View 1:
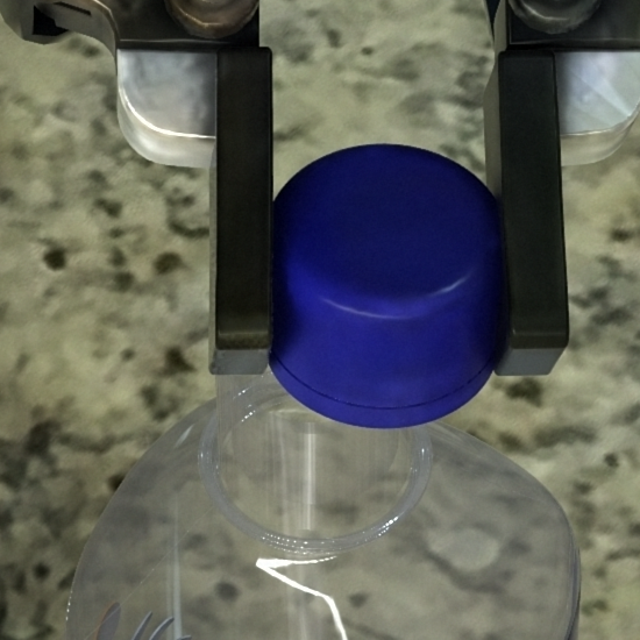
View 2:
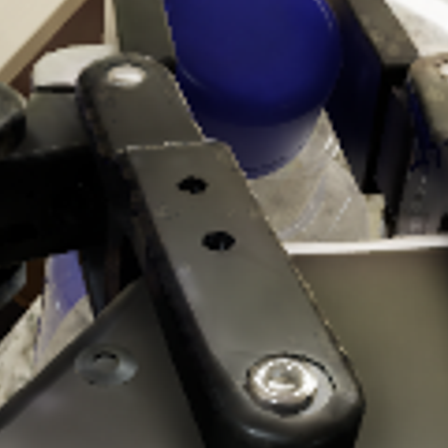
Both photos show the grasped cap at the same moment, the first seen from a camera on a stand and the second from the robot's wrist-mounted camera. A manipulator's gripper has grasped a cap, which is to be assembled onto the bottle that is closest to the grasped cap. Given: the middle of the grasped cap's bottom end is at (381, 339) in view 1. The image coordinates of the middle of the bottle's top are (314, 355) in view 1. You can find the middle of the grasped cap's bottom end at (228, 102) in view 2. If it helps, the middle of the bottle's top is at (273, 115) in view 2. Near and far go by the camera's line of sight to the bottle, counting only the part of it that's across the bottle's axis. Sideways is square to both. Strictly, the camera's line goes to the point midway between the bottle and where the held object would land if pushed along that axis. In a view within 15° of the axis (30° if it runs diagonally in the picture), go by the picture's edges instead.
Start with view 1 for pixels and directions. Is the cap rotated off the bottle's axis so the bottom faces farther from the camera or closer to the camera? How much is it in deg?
closer, 2°

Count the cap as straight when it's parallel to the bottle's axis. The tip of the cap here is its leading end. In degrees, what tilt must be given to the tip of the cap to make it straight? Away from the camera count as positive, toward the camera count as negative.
+2°

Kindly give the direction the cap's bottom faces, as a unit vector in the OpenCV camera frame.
[-0.04, 0.68, 0.73]

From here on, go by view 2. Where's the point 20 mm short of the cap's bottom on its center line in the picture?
(248, 36)

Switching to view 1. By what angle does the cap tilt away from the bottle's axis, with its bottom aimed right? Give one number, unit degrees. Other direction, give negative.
-1

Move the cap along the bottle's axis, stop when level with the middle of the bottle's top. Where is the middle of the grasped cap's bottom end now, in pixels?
(380, 356)

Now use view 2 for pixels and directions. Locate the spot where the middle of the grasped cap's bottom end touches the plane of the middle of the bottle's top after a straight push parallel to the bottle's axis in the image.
(225, 112)

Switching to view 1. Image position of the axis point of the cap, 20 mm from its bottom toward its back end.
(387, 232)

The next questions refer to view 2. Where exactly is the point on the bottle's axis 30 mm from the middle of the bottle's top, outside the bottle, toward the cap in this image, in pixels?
(314, 9)

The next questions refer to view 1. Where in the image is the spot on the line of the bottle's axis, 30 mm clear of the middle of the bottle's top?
(315, 200)
